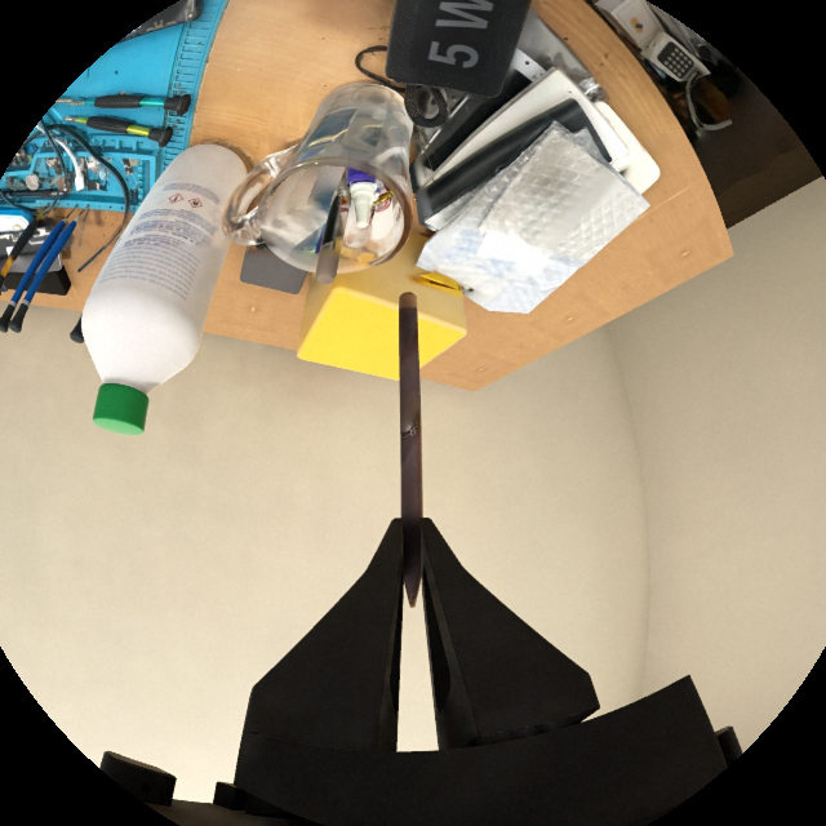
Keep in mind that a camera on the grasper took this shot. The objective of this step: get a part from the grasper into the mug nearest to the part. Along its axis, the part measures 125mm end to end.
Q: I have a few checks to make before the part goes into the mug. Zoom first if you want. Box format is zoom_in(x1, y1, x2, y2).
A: zoom_in(160, 10, 660, 510)
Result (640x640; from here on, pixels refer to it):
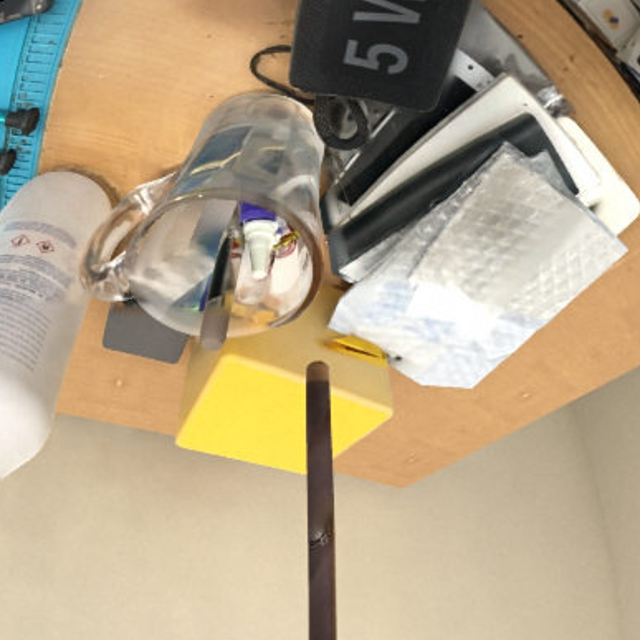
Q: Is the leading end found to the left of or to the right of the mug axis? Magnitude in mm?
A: 36 mm right
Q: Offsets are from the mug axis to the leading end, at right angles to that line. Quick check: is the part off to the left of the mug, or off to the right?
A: It's off to the right.
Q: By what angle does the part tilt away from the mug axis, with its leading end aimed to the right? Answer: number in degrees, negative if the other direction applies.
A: 0
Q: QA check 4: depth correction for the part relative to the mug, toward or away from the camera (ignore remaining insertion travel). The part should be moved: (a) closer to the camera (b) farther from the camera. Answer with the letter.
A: a
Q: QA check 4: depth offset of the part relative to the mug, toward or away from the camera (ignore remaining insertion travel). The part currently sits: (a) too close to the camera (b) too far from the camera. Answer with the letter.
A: b
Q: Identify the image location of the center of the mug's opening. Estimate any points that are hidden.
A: (221, 275)
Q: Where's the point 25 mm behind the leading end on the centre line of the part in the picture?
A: (318, 427)
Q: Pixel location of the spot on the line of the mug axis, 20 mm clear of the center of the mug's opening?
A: (213, 312)
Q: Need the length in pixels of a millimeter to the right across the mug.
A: 2.8
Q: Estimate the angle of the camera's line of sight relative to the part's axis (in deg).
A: 51
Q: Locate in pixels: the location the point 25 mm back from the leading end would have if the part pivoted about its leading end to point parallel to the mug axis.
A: (319, 426)
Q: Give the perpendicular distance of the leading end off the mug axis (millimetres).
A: 39
